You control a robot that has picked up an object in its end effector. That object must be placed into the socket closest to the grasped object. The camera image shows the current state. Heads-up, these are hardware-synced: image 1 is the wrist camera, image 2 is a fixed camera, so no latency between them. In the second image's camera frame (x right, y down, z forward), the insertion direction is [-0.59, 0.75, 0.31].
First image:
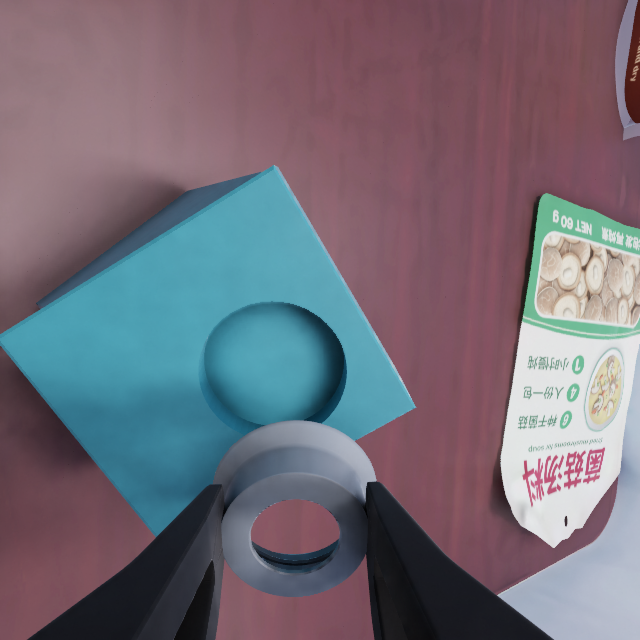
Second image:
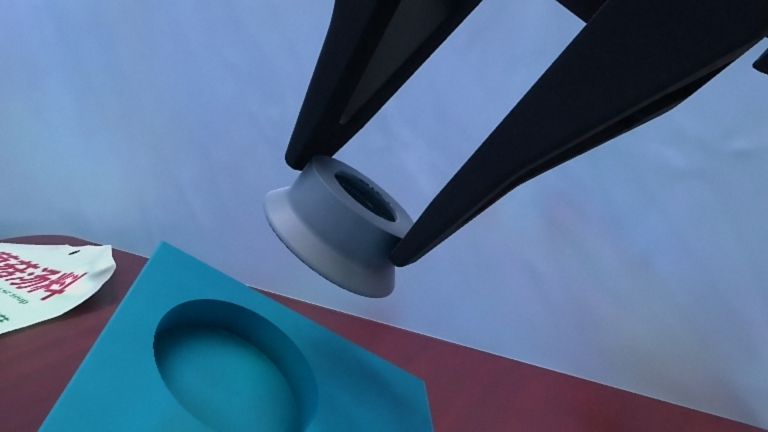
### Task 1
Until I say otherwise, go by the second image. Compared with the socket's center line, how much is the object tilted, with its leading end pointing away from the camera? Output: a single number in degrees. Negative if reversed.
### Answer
-2
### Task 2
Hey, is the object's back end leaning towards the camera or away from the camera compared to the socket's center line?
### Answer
Away
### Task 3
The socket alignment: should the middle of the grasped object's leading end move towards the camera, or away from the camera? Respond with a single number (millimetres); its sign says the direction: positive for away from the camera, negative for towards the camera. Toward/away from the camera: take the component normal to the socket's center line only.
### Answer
-19.7
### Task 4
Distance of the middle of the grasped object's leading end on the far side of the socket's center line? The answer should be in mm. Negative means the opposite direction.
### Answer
+19.7
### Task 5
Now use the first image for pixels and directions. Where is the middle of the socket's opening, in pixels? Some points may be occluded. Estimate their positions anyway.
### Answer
(273, 373)
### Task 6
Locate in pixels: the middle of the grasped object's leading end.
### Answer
(295, 492)
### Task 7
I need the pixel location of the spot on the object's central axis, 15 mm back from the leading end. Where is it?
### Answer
(295, 537)
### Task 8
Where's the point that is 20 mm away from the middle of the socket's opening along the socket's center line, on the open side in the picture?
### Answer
(269, 404)
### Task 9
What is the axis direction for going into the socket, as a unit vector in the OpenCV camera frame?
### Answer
[-0.04, -0.26, 0.96]
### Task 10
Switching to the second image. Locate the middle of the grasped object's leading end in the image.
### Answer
(330, 243)
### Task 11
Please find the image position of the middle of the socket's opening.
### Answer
(242, 364)
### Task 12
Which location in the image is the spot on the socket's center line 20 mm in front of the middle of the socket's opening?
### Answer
(289, 302)
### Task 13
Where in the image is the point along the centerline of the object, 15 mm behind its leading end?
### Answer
(366, 195)
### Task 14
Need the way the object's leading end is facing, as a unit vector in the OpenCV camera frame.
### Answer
[-0.60, 0.75, 0.27]
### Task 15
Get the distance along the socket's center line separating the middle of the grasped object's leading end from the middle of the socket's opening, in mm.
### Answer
28.1 mm
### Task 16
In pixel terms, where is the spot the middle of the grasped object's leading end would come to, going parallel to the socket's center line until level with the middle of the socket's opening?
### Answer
(269, 322)
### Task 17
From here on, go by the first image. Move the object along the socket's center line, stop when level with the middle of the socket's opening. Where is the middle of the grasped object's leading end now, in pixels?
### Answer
(295, 435)
